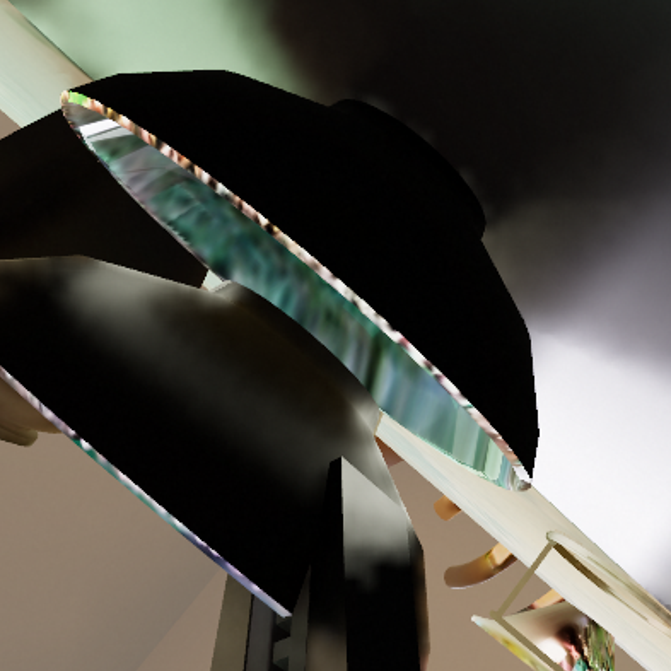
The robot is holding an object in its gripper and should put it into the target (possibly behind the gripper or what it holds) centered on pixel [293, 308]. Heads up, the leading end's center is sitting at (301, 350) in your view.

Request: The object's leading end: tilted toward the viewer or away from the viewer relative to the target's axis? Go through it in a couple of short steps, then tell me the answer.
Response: If it were straight, the object would be seen about 85° from end-on
It's seen about 80° from end-on
Its back end leans 85 - 80 = 5° toward the viewer, so its leading end points away from the viewer
Final answer: away

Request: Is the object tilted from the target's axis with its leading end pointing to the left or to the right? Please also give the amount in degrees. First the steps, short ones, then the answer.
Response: Leading end at (301, 350)
20 mm back along its center line: (208, 458)
If it were straight, that would be at (210, 459)
The difference has a component of 3.1 px to the left
At about 7.18 px/mm, that's 3.1 / 7.18 = 0.4 mm
Its back end leans asin(0.4 / 20) = 1° that way, so its leading end points to the right
Final answer: 1 degree right

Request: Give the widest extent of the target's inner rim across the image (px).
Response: 578

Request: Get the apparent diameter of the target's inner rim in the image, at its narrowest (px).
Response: 67

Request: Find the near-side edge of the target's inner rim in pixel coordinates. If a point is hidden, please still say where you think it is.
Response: (316, 270)

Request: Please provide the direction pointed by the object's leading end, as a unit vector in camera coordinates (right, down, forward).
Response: [0.64, -0.75, 0.16]

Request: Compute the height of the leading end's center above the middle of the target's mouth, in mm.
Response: 4.3

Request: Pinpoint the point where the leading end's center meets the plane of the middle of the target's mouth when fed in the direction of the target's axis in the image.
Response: (320, 327)
